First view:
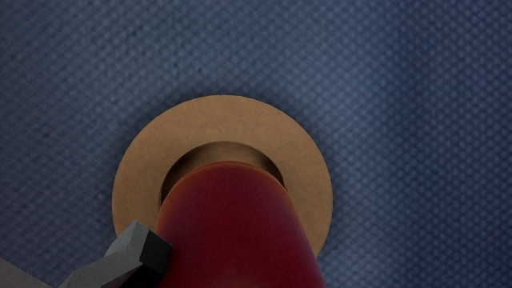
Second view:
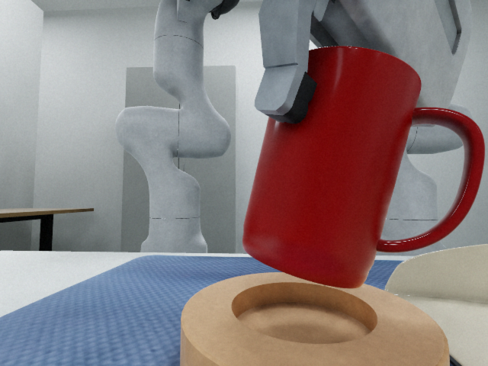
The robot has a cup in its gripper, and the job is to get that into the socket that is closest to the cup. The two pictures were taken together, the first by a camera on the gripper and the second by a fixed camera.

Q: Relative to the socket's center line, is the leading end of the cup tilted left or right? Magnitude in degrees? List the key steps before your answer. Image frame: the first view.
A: Leading end at (227,216)
50 mm back along its center line: (231,283)
If it were straight, that would be at (230,253)
The difference has a component of 0.9 px right
At about 2.63 px/mm, that's 0.9 / 2.63 = 0.3 mm
Its rear end leans asin(0.3 / 50) = 0° that way
=> 0°

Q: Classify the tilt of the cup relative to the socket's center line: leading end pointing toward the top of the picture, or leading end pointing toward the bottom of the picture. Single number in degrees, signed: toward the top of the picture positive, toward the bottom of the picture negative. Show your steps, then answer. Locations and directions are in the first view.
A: Leading end at (227,216)
50 mm back along its center line: (231,283)
If it were straight, that would be at (230,253)
The difference has a component of 32.3 px toward the bottom of the picture
At about 2.52 px/mm, that's 32.3 / 2.52 = 12.8 mm
Its rear end leans asin(12.8 / 50) = 15° that way, so its leading end points toward the top of the picture
=> 15
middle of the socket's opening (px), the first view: (224,206)
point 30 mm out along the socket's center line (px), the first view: (225,222)
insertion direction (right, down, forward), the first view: [-0.08, -0.12, 0.99]
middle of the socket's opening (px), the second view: (300,304)
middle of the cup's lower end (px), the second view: (299,262)
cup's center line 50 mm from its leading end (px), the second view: (322,168)
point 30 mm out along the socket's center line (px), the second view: (299,244)
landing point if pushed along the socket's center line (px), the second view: (299,303)
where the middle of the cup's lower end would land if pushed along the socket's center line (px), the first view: (226,205)
